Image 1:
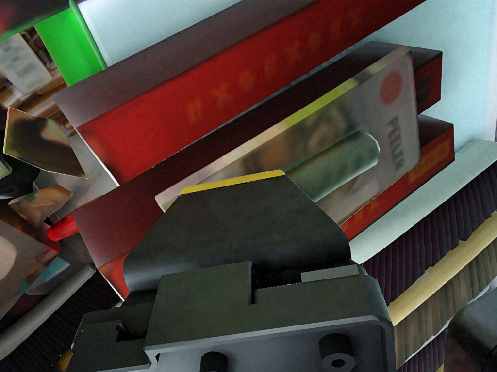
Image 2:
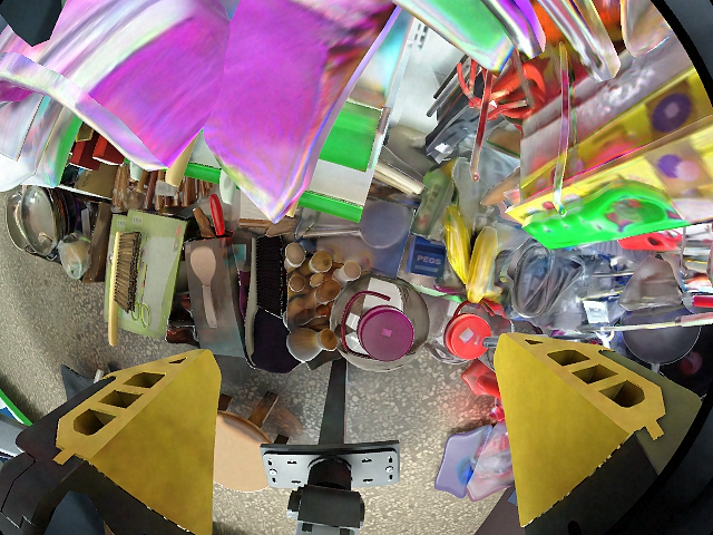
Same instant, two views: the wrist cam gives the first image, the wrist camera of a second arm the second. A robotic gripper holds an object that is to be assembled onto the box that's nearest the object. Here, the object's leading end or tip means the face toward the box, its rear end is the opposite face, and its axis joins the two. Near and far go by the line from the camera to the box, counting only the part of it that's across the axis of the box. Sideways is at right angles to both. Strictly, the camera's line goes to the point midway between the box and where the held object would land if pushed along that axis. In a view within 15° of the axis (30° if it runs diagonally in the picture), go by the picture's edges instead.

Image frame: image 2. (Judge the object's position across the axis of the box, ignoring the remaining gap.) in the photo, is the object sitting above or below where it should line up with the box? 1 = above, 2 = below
2

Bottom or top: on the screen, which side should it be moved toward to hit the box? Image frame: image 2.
top

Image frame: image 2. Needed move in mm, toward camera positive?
1.5 mm
